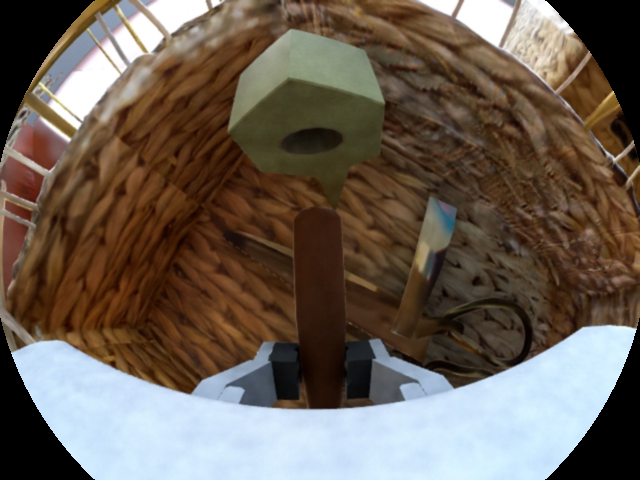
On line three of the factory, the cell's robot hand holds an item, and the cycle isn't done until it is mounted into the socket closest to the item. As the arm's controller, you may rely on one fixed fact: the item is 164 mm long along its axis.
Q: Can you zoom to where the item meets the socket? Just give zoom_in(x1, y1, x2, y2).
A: zoom_in(140, 80, 530, 470)
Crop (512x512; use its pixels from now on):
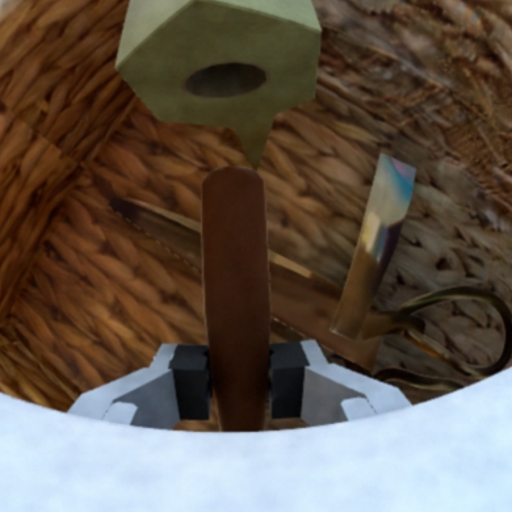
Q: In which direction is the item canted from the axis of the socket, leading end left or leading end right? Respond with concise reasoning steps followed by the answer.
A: Leading end at x=231, y=168
50 mm back along its center line: x=238, y=347
If it were straight, that would be at x=244, y=366
The difference has a component of 5.6 px left
At about 3.8 px/mm, that's 5.6 / 3.8 = 1.5 mm
Its tail end leans asin(1.5 / 50) = 2° that way, so its leading end points right
So: Right
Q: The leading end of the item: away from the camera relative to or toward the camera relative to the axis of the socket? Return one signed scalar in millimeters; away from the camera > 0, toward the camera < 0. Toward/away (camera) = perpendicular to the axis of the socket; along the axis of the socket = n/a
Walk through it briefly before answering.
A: Leading end at x=231, y=168, socket at x=224, y=81
Gap along the axis ≈ 24.7 mm
Pushed straight in, it lands at x=226, y=90
Its miss has a component of 8.8 px away from the camera
Scale that way ≈ 2.04 px/mm
Offset = 8.8 / 2.04 = 4.3 mm
So: 4.3
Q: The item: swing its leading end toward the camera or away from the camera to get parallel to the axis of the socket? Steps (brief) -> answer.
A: If it were straight, the item would be seen about 69° from end-on
It's seen about 84° from end-on
Its tail end leans 84 - 69 = 15° away from the camera, so its leading end points toward the camera
So: Away
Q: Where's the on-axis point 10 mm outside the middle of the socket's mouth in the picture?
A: x=226, y=111
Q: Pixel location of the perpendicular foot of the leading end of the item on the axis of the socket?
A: x=229, y=162
